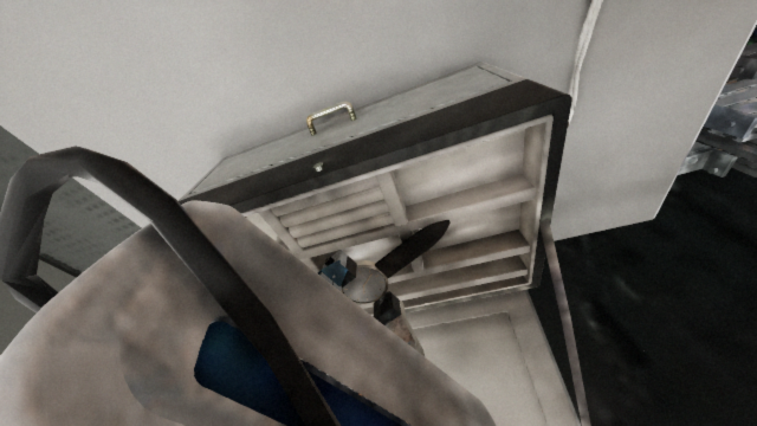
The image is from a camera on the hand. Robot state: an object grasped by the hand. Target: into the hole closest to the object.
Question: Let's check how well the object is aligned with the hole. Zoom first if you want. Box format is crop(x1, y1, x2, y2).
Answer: crop(260, 160, 460, 360)
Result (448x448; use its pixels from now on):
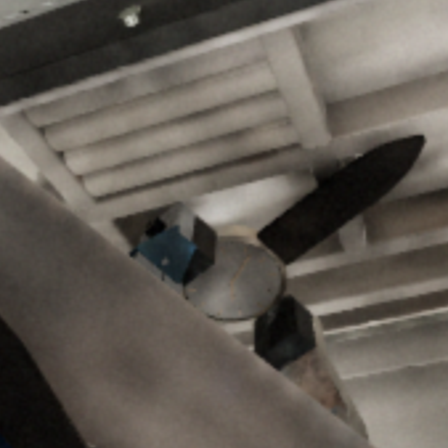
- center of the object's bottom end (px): (232, 266)
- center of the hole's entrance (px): (231, 236)
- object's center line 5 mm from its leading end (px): (232, 276)
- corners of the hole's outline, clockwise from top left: (109, 220), (311, 167), (345, 251), (168, 291)
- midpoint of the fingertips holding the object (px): (235, 273)
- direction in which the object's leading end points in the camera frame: [-0.05, -0.41, 0.91]
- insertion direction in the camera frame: [-0.03, -0.64, 0.77]
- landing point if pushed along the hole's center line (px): (232, 238)

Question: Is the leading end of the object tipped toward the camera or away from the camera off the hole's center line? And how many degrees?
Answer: 15.3° away

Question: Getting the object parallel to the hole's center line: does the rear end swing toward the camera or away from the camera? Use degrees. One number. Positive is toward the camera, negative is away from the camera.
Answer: -15.3
